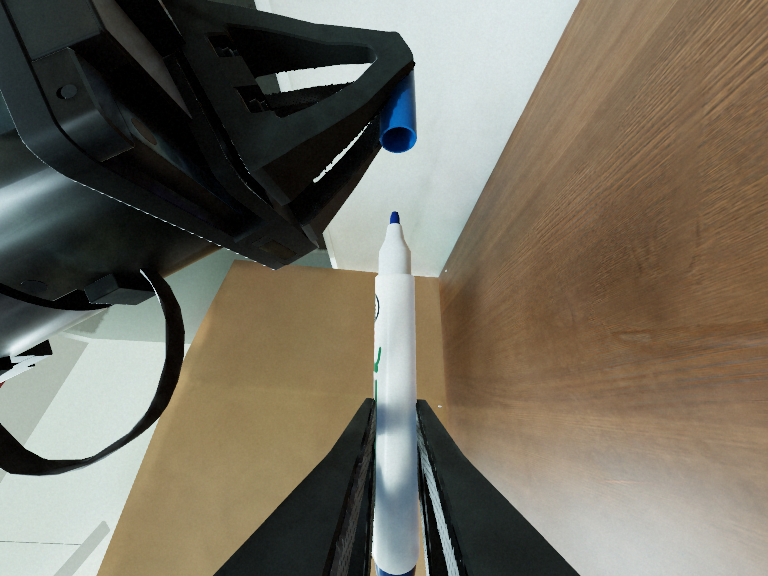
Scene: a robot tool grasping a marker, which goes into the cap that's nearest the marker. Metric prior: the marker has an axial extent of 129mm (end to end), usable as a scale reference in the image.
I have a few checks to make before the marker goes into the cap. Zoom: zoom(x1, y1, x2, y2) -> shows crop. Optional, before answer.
zoom(280, 80, 520, 320)
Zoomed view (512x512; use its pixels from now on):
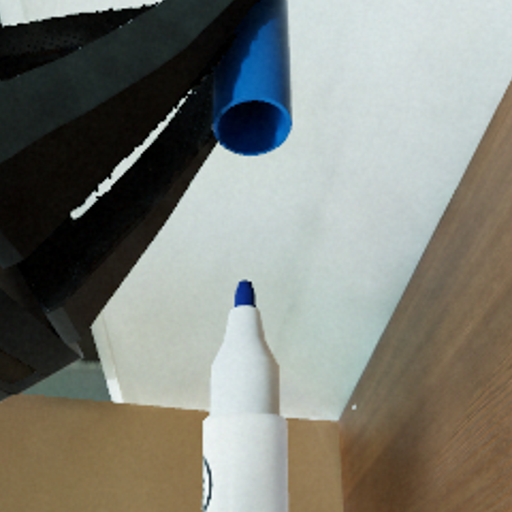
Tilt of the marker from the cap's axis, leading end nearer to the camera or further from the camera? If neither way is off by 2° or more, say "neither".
neither
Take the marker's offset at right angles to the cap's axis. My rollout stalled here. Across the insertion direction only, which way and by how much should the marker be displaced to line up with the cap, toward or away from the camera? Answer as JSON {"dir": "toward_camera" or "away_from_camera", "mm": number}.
{"dir": "toward_camera", "mm": 3}
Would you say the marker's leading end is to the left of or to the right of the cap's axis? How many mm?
left, 2 mm
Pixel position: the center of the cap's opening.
(252, 128)
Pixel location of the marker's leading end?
(244, 279)
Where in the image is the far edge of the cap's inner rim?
(252, 153)
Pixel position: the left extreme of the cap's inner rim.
(217, 130)
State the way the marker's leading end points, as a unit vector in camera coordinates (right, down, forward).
[0.01, -0.99, 0.14]
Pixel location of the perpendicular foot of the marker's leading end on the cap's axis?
(254, 271)
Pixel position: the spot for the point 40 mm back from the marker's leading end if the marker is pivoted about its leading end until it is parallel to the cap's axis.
(247, 487)
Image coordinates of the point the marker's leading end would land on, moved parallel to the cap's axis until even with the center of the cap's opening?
(243, 140)
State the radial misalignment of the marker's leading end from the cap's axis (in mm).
4 mm
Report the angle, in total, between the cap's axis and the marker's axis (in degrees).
0.7°
